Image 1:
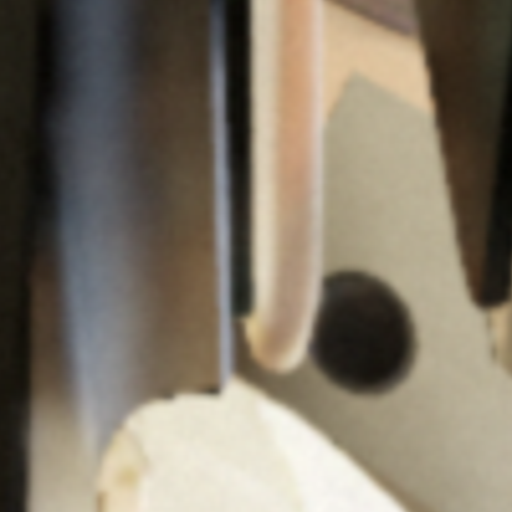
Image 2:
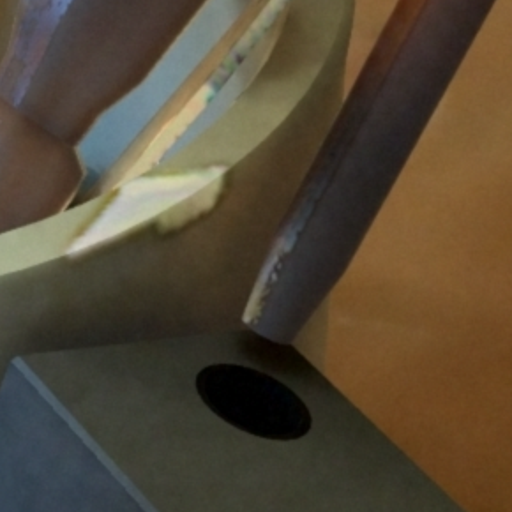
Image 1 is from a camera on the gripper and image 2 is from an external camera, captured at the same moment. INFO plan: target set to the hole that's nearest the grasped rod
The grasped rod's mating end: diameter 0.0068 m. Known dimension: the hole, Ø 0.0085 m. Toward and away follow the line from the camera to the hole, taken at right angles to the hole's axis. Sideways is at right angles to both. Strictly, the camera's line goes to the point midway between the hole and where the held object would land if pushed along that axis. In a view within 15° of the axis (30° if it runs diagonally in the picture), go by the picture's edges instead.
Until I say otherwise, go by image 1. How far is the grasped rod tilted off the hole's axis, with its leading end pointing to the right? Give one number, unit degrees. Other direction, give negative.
+11

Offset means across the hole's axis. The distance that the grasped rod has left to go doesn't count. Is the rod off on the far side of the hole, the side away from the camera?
No

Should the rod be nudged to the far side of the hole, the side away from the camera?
Yes
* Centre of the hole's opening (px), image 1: (359, 331)
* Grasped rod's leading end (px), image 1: (279, 341)
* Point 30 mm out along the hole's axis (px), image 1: (440, 108)
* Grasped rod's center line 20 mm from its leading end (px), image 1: (277, 186)
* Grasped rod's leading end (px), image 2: (267, 329)
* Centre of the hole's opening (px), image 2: (253, 401)
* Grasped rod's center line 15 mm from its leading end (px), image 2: (350, 177)
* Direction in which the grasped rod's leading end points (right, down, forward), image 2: [-0.40, 0.84, 0.36]
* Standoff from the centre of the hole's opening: 2.4 mm
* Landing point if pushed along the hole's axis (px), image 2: (257, 351)
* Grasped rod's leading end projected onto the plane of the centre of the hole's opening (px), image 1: (273, 357)
